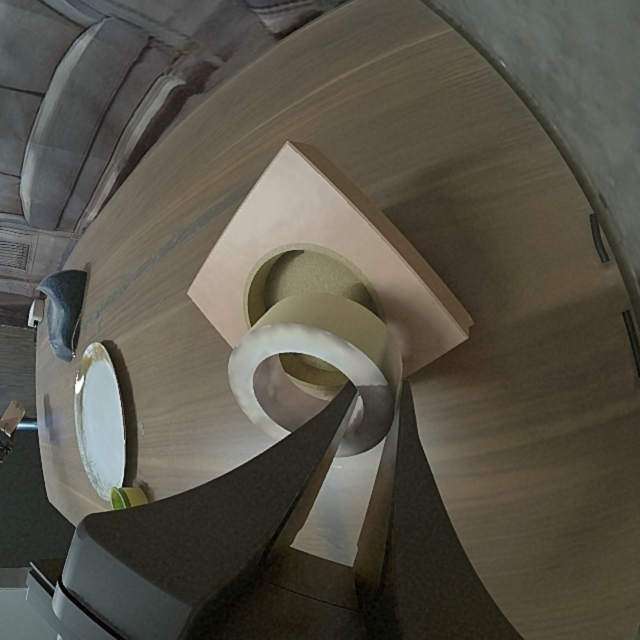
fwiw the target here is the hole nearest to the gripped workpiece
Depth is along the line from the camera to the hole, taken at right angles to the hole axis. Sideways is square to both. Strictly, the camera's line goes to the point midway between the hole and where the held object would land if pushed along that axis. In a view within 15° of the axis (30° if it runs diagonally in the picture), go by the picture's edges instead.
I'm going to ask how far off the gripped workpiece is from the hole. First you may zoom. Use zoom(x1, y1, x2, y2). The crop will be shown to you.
zoom(170, 110, 550, 490)
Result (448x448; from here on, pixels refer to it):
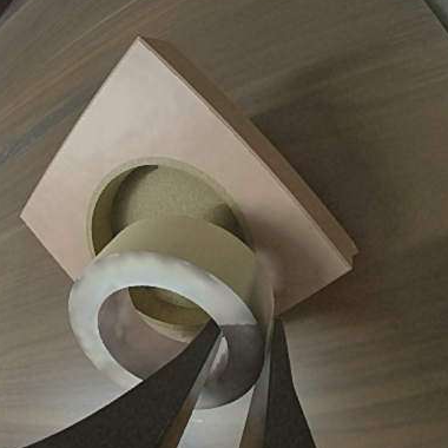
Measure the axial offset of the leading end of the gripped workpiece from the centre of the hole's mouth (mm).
14.6
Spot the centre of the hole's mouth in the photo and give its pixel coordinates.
(162, 251)
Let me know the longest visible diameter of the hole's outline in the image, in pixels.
174
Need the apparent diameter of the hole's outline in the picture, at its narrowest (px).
141
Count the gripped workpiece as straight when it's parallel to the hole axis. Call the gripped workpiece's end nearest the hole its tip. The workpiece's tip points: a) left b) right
a
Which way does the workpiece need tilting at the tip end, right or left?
Right
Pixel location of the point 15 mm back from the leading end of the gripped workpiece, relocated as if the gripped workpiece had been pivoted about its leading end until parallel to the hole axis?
(165, 319)
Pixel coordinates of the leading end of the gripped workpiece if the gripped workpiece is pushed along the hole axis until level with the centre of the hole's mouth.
(197, 280)
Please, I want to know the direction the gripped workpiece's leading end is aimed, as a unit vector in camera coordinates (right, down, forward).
[0.31, -0.47, 0.83]
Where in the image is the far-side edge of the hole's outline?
(121, 297)
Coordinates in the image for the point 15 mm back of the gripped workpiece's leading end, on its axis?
(170, 322)
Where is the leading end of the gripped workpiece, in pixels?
(183, 298)
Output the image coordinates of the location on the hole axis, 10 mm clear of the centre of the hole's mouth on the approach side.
(151, 261)
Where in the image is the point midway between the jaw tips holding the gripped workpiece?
(249, 313)
